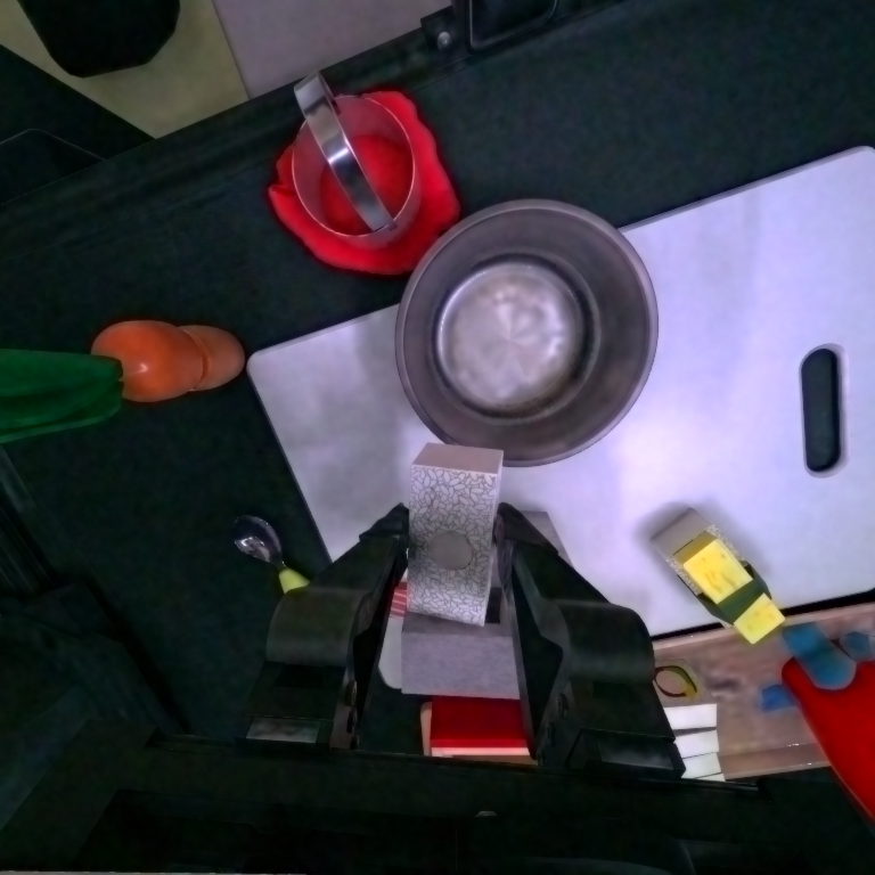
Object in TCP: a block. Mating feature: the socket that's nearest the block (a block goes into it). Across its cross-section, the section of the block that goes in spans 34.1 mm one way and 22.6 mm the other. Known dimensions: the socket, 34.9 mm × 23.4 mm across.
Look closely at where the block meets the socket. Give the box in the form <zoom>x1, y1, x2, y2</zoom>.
<zoom>310, 380, 560, 630</zoom>
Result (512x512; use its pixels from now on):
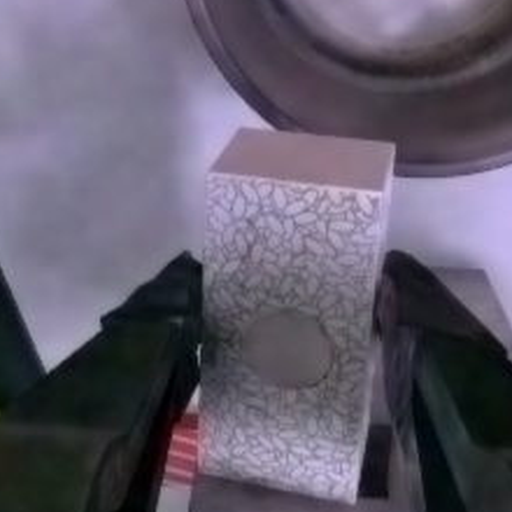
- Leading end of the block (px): (285, 449)
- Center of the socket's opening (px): (319, 456)
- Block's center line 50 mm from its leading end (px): (292, 250)
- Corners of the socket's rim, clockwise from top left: (243, 418), (392, 424), (406, 499), (236, 492)
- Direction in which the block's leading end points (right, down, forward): [-0.02, 0.93, 0.37]
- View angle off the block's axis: 46 degrees
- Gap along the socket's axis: 1.3 mm
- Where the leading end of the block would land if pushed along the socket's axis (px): (285, 454)
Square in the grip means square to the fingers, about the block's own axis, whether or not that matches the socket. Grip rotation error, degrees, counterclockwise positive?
-11°
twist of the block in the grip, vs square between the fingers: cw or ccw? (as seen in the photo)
cw
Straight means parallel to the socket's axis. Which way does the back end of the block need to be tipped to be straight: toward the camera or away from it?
The back end needs to be tipped away from the camera.
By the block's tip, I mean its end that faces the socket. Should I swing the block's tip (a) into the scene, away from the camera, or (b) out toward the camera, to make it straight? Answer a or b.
b
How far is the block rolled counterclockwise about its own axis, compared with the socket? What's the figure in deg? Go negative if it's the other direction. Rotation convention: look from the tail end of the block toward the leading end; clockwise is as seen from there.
-12
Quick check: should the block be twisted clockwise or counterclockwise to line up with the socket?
counterclockwise
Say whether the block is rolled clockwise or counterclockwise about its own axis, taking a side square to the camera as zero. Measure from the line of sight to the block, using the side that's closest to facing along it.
Clockwise
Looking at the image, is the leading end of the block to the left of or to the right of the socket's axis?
Left
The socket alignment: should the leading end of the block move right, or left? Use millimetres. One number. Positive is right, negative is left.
7.5
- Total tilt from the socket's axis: 5 degrees
